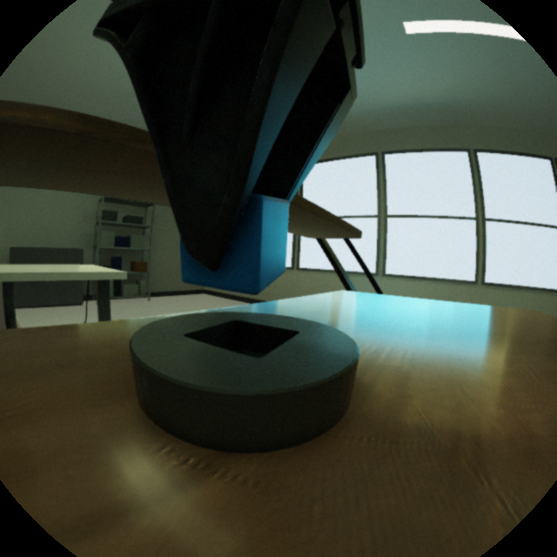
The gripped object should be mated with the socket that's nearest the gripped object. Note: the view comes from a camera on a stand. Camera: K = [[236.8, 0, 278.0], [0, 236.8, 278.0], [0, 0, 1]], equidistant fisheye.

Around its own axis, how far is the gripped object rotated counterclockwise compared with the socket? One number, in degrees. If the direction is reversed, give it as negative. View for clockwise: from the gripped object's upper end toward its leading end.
8
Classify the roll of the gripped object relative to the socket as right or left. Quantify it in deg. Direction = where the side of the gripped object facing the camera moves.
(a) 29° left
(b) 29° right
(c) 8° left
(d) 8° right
d
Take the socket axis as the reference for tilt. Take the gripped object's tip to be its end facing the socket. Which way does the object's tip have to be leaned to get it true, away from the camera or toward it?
Toward
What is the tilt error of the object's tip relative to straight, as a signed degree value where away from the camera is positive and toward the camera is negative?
+13°
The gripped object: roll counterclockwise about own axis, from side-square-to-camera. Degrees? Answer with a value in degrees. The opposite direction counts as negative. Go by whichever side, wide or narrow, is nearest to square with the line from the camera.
-27
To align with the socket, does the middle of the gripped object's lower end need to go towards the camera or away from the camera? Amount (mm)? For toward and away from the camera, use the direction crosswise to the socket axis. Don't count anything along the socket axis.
away, 1 mm
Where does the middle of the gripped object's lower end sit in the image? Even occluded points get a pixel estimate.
(237, 277)
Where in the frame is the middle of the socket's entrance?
(244, 334)
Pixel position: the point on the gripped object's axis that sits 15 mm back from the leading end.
(237, 236)
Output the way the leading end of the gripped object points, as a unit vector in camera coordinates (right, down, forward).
[-0.05, 0.96, 0.28]
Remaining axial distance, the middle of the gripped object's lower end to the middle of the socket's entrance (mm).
22 mm
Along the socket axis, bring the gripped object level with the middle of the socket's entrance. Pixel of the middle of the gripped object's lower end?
(235, 335)
